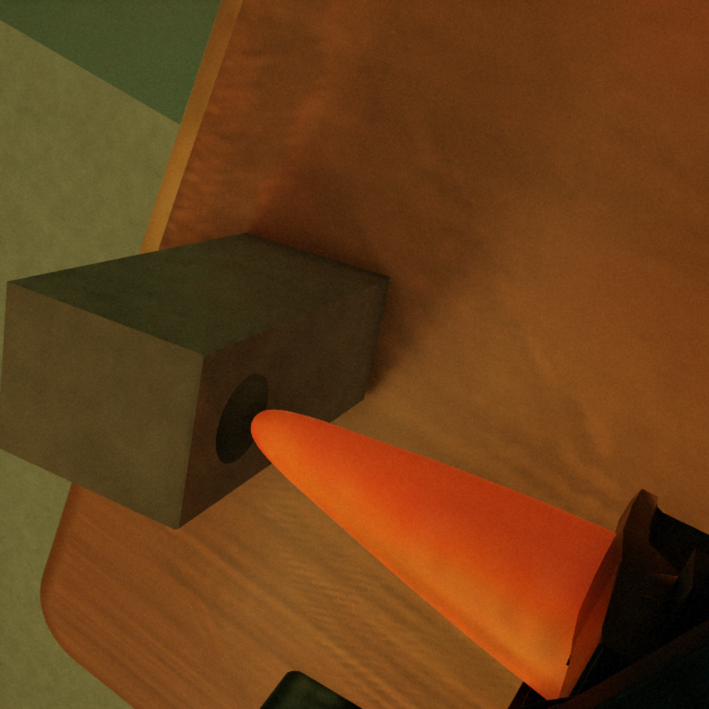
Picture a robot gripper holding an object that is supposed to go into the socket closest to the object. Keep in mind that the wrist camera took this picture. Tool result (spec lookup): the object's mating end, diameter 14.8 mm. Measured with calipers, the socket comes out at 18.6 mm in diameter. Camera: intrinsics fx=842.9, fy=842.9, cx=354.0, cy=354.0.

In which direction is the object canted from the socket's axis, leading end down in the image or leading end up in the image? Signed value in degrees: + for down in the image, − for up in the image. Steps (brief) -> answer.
Leading end at (254, 419)
50 mm back along its center line: (502, 566)
If it were straight, that would be at (520, 525)
The difference has a component of 45.8 px down in the image
At about 6.32 px/mm, that's 45.8 / 6.32 = 7.2 mm
Its rear end leans asin(7.2 / 50) = 8° that way, so its leading end points up in the image
Answer: -8

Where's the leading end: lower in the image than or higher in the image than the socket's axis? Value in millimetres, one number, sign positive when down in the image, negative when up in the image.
-0.6

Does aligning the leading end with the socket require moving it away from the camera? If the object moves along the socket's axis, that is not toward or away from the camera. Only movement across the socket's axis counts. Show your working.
Leading end at (254, 419), socket at (243, 418)
Gap along the axis ≈ 7.1 mm
Pushed straight in, it lands at (221, 406)
Its miss has a component of 25.2 px towards the camera
Scale that way ≈ 2.33 px/mm
Offset = 25.2 / 2.33 = 10.8 mm
Answer: yes
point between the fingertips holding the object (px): (656, 620)
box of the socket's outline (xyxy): [215, 373, 268, 463]
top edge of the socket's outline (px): (261, 374)
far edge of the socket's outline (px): (261, 425)
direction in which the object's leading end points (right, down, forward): [-0.83, -0.45, 0.33]
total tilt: 8°
